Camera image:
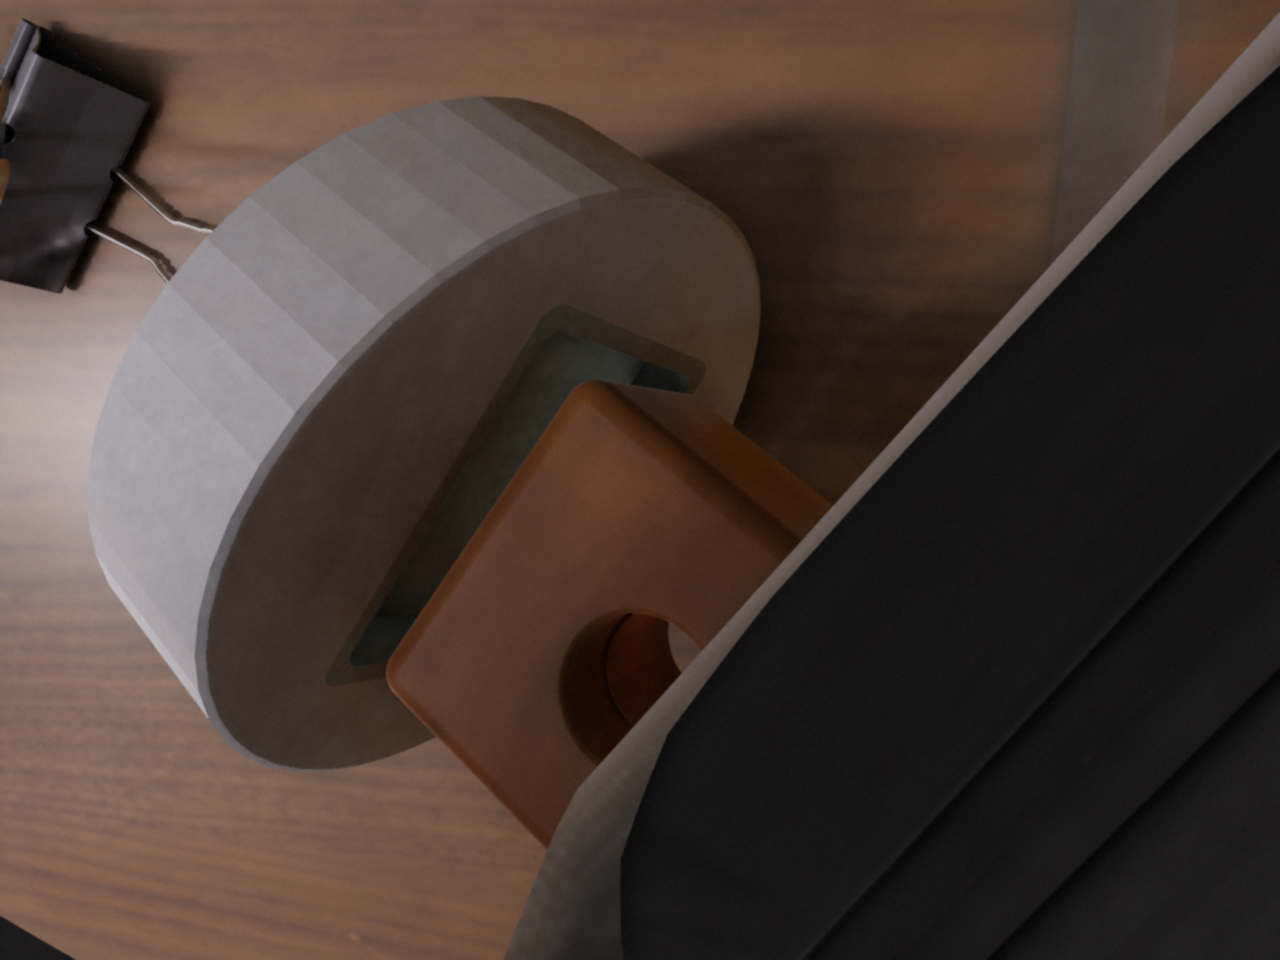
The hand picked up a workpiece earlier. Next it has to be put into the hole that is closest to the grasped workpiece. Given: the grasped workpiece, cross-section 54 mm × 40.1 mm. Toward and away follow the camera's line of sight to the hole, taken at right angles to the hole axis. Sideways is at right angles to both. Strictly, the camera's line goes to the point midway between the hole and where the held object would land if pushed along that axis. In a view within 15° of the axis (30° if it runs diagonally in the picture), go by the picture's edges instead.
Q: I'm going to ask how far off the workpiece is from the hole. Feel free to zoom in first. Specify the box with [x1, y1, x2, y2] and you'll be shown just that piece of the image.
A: [70, 190, 840, 960]
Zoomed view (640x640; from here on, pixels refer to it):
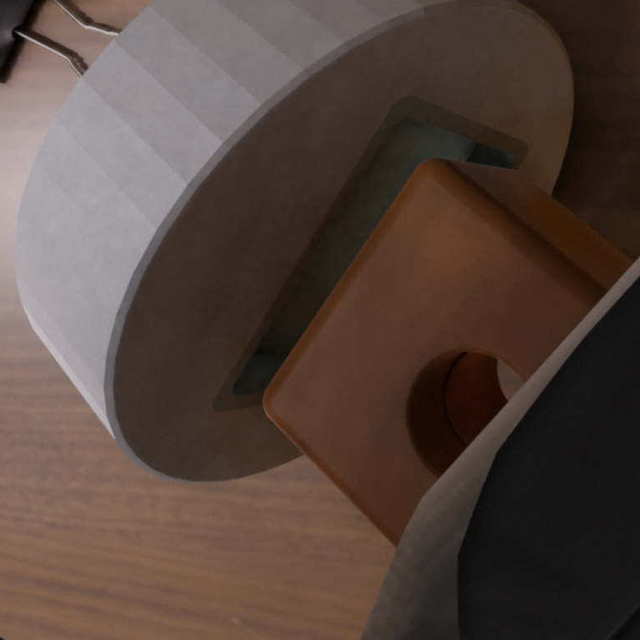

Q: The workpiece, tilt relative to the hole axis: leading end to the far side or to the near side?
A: Near side

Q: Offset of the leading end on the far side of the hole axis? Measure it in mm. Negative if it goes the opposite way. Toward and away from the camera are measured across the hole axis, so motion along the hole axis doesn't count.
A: -4.8

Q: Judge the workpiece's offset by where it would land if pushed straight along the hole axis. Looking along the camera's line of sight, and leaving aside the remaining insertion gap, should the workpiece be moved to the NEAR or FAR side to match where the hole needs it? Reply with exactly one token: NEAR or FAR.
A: FAR

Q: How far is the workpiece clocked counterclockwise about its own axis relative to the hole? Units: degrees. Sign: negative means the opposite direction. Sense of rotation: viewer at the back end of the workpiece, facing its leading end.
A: +0.3
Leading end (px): (389, 273)
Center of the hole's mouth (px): (384, 267)
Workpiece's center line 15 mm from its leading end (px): (449, 327)
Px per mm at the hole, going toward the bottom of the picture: 5.3
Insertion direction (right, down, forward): [-0.70, -0.58, 0.42]
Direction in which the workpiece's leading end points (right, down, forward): [-0.73, -0.62, 0.27]
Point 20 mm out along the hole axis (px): (457, 333)
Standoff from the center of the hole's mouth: 4.3 mm
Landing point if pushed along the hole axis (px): (374, 260)
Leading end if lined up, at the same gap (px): (399, 280)
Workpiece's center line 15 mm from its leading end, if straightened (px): (445, 325)
